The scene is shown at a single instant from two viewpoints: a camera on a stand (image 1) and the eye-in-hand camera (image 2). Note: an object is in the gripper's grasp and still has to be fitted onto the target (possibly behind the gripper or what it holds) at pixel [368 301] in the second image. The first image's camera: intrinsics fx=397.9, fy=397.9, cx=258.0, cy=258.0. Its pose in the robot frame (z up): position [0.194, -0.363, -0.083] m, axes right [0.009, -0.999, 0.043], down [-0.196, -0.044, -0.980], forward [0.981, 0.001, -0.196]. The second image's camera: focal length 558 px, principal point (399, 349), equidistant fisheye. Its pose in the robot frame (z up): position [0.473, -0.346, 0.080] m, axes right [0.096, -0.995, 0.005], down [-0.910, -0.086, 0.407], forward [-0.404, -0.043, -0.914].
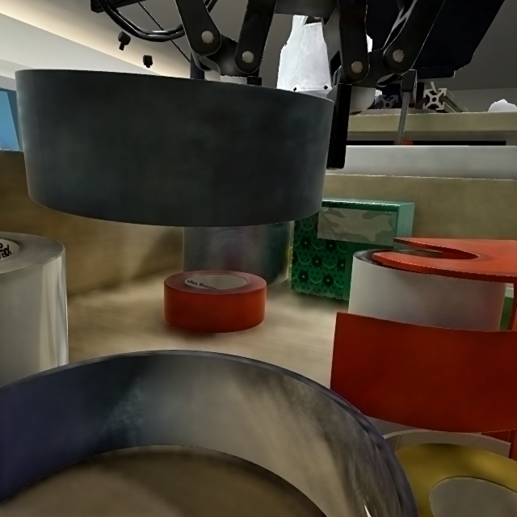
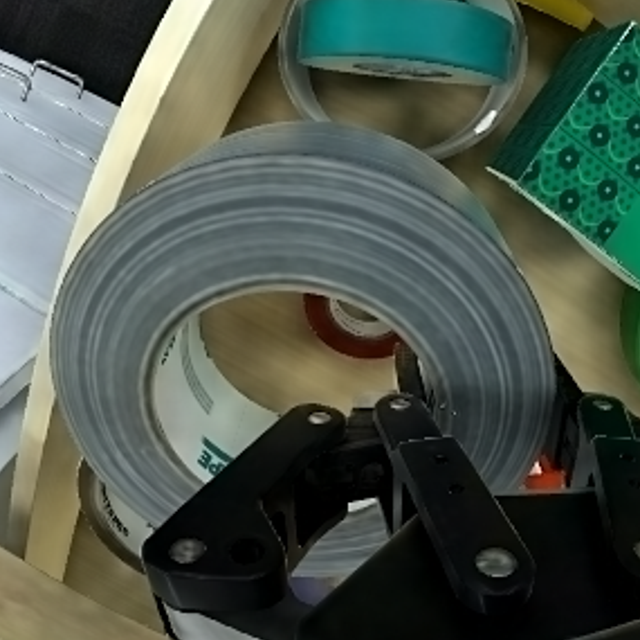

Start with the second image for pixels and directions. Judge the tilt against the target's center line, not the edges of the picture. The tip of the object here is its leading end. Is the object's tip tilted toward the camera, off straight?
Yes.
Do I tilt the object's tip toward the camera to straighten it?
No.
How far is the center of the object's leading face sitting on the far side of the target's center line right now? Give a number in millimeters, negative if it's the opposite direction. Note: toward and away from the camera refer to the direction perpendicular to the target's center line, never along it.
-0.5
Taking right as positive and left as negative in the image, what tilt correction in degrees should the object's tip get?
3°
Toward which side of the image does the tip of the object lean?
Left
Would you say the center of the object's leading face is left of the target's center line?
Yes
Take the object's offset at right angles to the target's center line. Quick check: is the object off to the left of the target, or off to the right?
It's off to the left.
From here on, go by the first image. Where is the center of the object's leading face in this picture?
(184, 192)
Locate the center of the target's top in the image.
(216, 280)
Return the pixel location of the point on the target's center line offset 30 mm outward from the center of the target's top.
(217, 223)
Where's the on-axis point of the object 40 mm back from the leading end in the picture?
(186, 109)
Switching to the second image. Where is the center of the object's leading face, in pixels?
(310, 331)
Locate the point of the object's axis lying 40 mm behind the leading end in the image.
(294, 403)
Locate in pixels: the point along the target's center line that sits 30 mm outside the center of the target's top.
(364, 329)
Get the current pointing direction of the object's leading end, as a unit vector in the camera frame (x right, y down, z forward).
[-0.03, -0.52, 0.85]
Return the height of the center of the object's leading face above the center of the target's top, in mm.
44.8 mm
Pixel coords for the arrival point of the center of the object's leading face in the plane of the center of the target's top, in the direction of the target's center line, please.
(326, 289)
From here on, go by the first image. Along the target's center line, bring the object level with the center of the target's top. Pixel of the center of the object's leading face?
(184, 277)
